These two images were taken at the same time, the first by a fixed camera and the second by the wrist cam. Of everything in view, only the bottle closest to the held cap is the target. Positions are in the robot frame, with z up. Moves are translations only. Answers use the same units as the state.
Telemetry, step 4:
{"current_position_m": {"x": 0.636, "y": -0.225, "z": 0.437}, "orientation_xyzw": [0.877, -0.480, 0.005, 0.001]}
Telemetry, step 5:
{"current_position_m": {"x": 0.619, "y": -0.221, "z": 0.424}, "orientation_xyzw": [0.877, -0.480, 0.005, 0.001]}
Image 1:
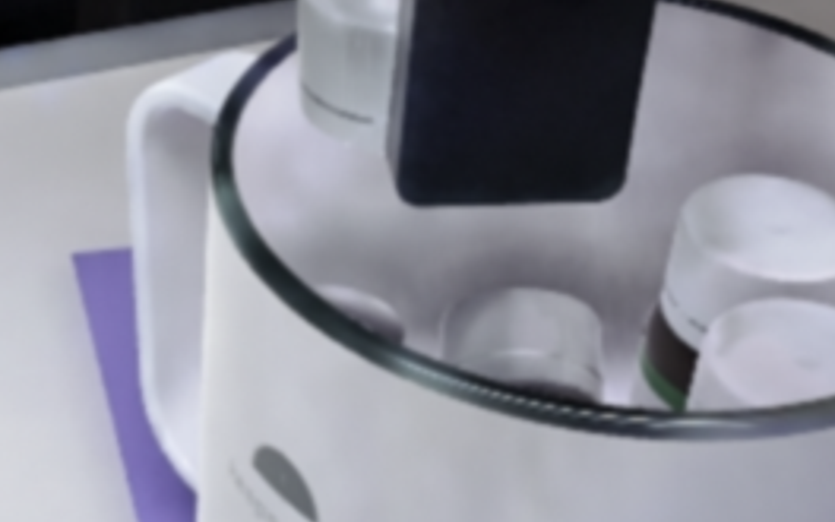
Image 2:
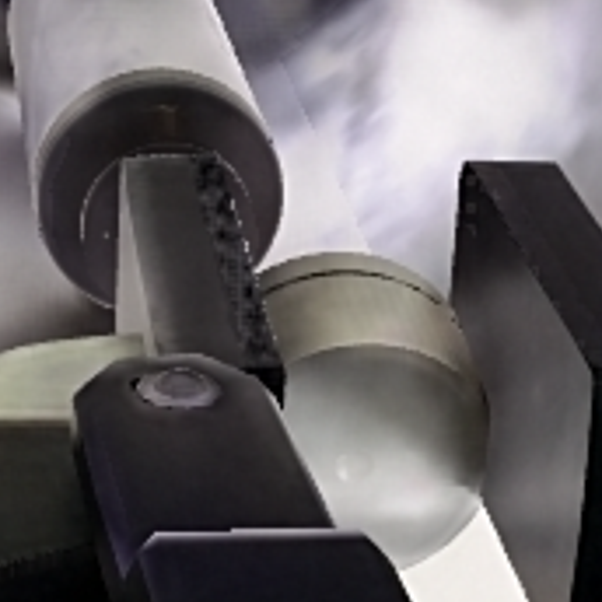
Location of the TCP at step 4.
{"x": 0.636, "y": -0.225, "z": 0.437}
